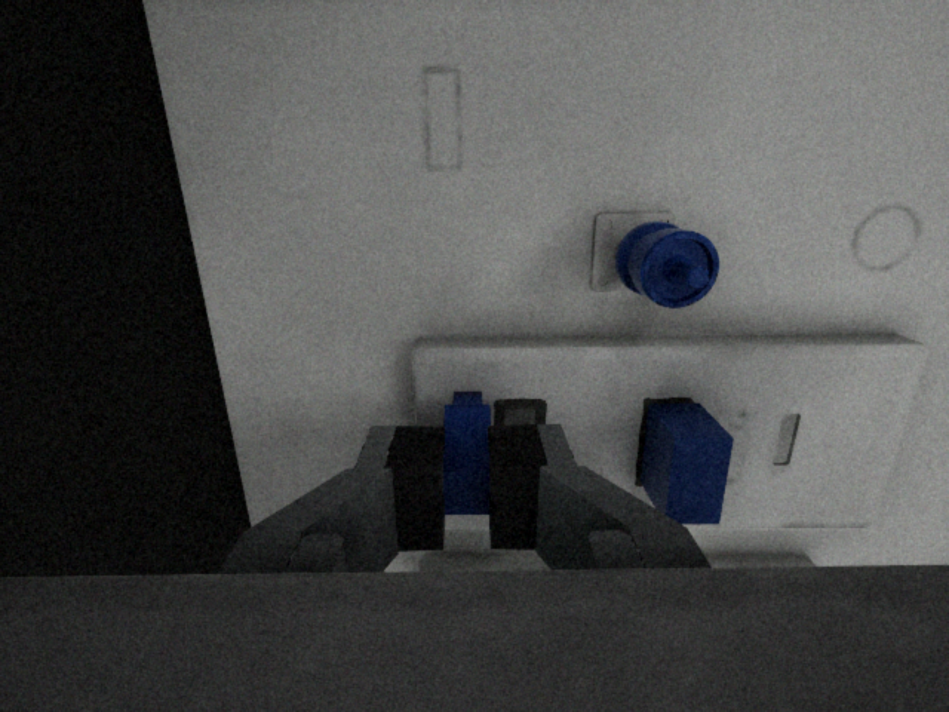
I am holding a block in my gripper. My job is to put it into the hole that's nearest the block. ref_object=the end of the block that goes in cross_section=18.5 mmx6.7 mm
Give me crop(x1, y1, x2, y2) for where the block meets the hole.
crop(340, 340, 550, 550)
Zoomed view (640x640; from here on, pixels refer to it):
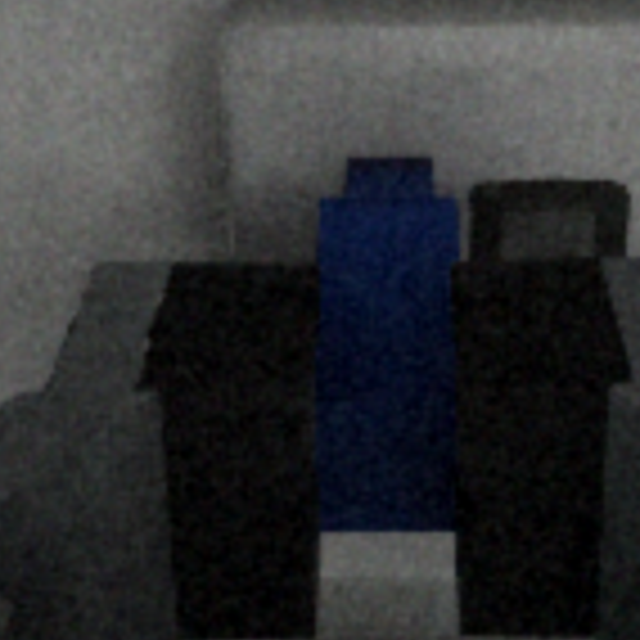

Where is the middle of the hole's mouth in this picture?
[546, 319]

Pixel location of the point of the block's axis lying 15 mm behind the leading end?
[387, 368]

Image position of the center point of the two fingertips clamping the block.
[386, 339]

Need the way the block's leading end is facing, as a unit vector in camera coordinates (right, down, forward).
[-0.01, -0.35, 0.94]

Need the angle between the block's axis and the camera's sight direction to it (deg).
29 degrees

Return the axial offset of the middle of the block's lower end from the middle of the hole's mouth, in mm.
0.5 mm

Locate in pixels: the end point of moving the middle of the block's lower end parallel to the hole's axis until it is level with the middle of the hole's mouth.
[389, 259]

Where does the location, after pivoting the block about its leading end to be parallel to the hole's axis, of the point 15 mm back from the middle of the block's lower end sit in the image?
[383, 364]

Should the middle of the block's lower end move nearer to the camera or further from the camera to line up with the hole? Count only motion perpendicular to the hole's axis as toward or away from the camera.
Further

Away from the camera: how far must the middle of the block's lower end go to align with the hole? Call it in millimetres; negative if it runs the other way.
5.9

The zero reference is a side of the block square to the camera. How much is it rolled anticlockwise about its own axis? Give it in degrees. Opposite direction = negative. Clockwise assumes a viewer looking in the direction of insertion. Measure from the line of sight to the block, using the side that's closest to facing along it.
1

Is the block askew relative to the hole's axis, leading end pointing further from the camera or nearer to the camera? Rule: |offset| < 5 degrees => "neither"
neither

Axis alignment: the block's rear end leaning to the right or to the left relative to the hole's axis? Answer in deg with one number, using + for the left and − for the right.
-1

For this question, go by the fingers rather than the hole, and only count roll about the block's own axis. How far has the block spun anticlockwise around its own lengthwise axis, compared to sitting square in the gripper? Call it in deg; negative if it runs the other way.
-1

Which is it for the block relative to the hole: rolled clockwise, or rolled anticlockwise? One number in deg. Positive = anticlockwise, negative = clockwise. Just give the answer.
-1

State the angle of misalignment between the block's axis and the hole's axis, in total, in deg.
2 degrees
